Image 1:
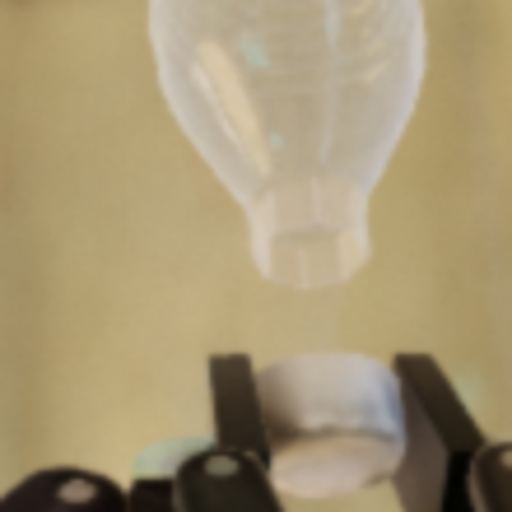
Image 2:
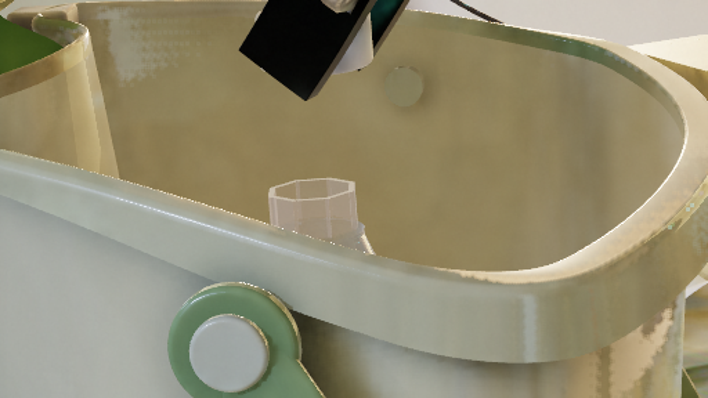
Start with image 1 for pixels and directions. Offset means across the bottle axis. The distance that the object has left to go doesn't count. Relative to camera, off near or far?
Near
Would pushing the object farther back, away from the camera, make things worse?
No
